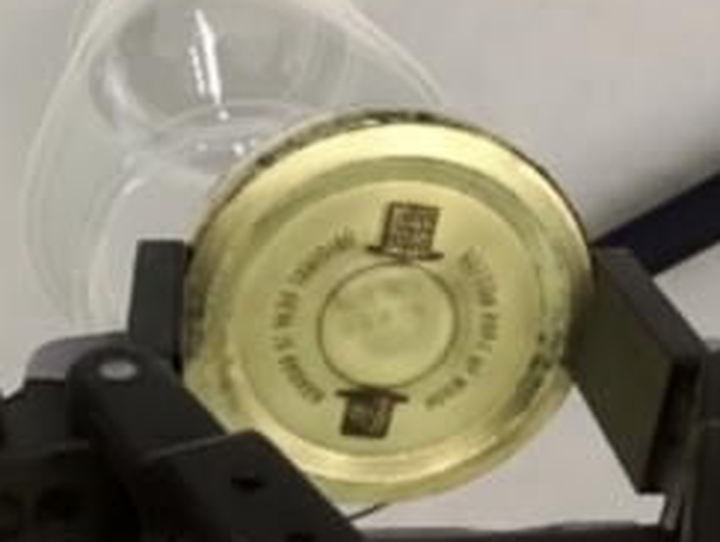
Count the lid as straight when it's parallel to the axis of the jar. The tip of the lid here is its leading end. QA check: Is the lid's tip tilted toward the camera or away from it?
The tip is tilted 3° away from the camera.
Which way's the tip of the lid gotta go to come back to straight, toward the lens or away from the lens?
Toward
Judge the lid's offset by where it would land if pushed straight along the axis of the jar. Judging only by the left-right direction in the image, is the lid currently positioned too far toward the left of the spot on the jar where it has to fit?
No
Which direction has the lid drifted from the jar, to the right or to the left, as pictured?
It has drifted to the right.
